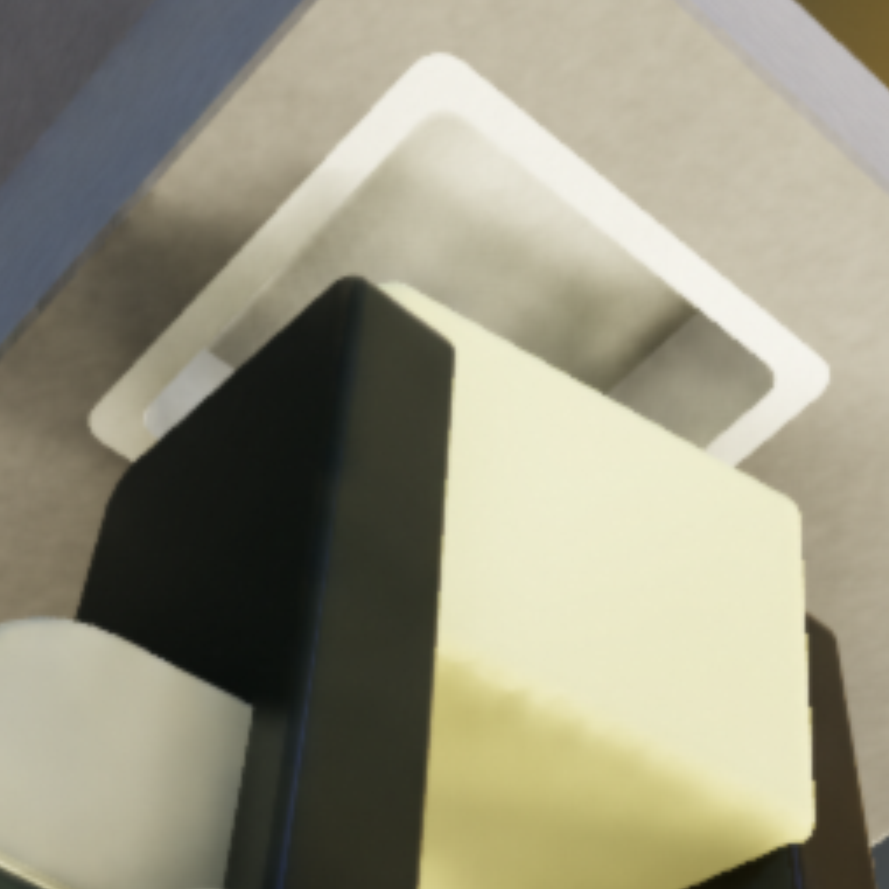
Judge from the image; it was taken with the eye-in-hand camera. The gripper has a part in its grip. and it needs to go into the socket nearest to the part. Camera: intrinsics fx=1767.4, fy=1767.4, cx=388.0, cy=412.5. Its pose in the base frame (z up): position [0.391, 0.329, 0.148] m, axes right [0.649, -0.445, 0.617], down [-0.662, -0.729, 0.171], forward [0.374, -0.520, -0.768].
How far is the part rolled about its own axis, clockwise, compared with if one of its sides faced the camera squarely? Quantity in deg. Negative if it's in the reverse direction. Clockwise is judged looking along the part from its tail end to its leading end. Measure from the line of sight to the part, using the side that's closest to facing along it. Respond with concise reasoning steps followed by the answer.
Across its leading end, its midline runs from (260, 411) to (659, 617)
Square to the camera, that would run from (232, 486) to (707, 550)
So it's rolled about 28° clockwise
Answer: 28

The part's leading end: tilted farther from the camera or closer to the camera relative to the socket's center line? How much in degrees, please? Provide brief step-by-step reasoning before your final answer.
Leading end at (468, 518)
20 mm back along its center line: (429, 811)
If it were straight, that would be at (498, 767)
The difference has a component of 44.2 px farther from the camera
At about 14.09 px/mm, that's 44.2 / 14.09 = 3.1 mm
Its tail end leans asin(3.1 / 20) = 9° that way, so its leading end points closer to the camera
Answer: Closer, 9°

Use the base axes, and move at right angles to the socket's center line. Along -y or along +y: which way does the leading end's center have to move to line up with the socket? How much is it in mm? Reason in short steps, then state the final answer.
Move right ≈ 0.4 mm, along [0.71, -0.33, 0.62]
Move farther from the camera ≈ -2.9 mm, along [-0.25, -0.94, -0.22]
y: 0.4 × -0.33 + -2.9 × -0.94 = 2.6 mm
Answer: +y, 2.6 mm

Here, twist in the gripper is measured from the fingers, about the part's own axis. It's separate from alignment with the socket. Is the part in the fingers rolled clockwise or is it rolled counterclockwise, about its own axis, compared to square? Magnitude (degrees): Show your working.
Across its leading end, its midline runs from (260, 411) to (659, 617)
Square in the fingers, that would run from (282, 390) to (634, 633)
So it's rolled about 9° counterclockwise
Answer: Counterclockwise, 9°

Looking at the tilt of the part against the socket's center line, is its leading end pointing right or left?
Right

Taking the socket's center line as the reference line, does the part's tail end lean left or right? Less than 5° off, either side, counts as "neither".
Left

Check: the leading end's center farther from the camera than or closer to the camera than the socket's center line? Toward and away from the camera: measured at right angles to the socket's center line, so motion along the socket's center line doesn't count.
Farther

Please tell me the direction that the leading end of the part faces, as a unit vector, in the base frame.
[0.81, 0.09, -0.58]

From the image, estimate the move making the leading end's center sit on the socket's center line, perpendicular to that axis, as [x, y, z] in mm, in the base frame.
[1.0, 2.6, 0.9]

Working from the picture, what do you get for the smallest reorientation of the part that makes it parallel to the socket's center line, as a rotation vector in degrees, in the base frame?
[-4, 13, -3]

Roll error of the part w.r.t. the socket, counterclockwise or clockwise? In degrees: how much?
Counterclockwise, 9°

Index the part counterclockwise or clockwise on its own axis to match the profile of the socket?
Clockwise

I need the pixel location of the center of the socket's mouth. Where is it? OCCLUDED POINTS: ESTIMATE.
(459, 400)

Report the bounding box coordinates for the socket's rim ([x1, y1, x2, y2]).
[132, 98, 786, 645]

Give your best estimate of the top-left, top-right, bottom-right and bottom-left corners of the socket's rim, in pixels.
(440, 98), (786, 379), (475, 645), (132, 422)

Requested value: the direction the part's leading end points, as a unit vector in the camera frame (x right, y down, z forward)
[0.13, -0.70, 0.70]

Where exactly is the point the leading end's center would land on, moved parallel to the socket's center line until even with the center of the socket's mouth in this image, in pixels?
(458, 439)

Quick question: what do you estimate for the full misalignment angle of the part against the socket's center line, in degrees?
14°
